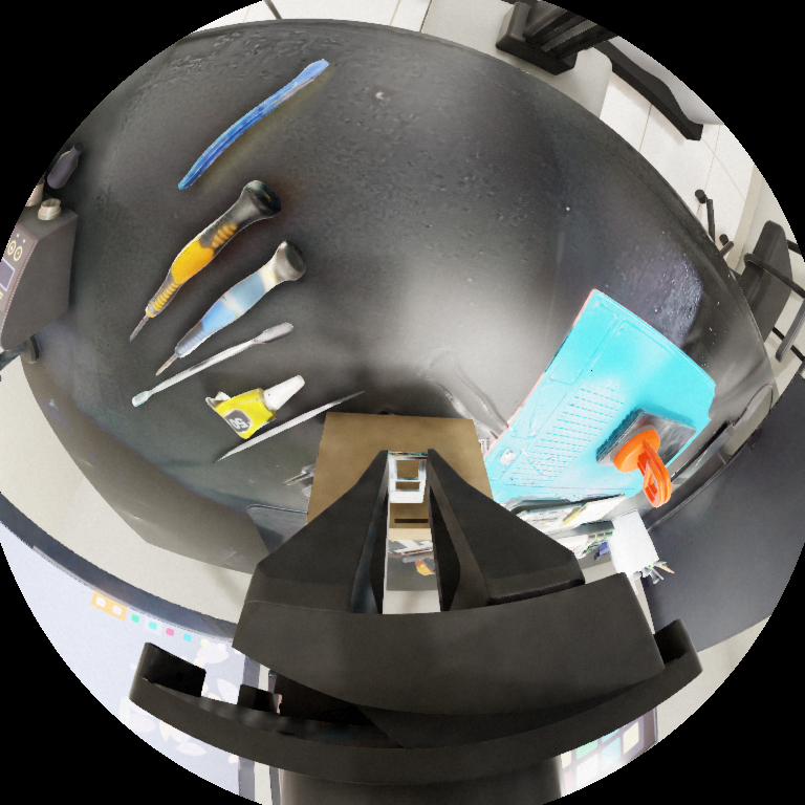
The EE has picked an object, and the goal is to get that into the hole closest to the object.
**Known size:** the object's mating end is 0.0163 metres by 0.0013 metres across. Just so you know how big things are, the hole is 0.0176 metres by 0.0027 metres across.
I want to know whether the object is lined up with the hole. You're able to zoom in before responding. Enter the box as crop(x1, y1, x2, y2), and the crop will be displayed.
crop(360, 430, 470, 540)
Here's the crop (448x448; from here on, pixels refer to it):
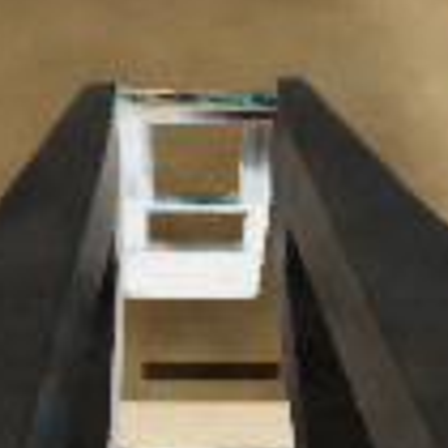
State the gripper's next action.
Swing the object's tail end 4.5° right, pivoting on its leading end. Turn it 2.1° counterclockwise, as seen from its tail end. Shift the object 5.3 mm right and 3.5 mm towards the camera. Then guide it straight in.
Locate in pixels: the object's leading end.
(189, 294)
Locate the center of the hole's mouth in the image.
(212, 371)
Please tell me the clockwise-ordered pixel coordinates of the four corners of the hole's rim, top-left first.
(142, 361), (280, 362), (282, 381), (142, 380)
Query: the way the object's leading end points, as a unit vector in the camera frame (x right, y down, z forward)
[-0.03, 0.76, 0.65]
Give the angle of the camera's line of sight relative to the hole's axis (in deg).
26.4°
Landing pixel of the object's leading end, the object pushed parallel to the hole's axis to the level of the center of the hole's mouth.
(178, 338)
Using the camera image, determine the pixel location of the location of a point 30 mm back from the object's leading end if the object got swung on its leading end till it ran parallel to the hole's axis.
(222, 150)
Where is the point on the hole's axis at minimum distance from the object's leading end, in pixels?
(225, 330)
